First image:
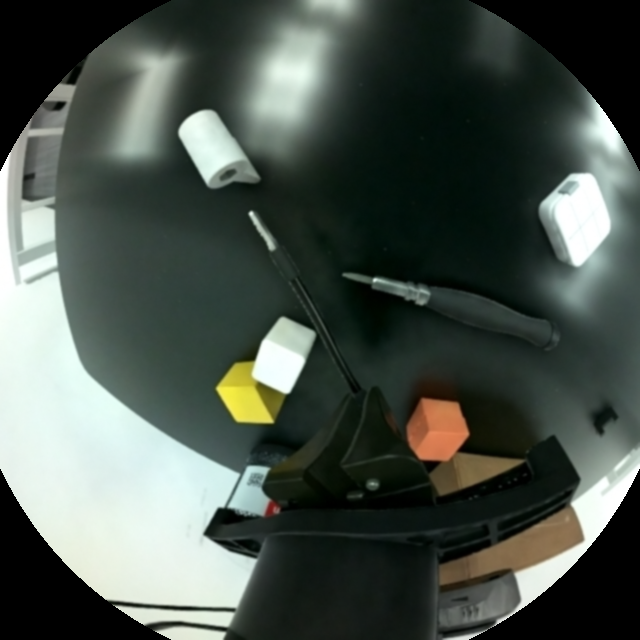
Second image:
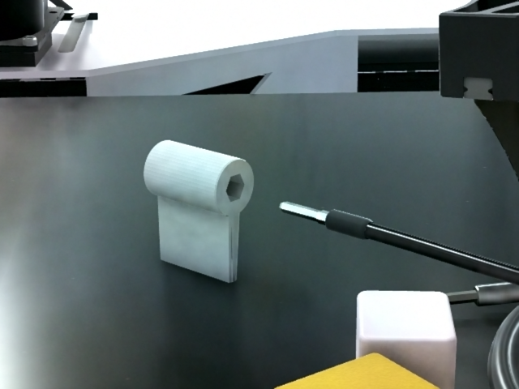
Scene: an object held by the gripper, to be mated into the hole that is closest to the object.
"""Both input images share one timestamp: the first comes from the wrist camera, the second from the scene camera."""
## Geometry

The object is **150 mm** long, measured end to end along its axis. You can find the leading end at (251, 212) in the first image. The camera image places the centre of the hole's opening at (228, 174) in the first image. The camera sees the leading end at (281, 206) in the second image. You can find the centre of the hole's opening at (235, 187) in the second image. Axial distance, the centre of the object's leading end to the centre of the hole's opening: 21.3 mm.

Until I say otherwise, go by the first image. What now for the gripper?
It's lined up and straight, so guide it straight in.
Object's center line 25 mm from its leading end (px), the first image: (280, 258)
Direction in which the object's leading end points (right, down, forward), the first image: [-0.50, -0.81, -0.30]
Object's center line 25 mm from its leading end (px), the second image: (341, 222)
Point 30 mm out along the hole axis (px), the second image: (303, 206)
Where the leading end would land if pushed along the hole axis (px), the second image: (234, 192)
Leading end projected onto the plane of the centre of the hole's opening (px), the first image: (229, 175)
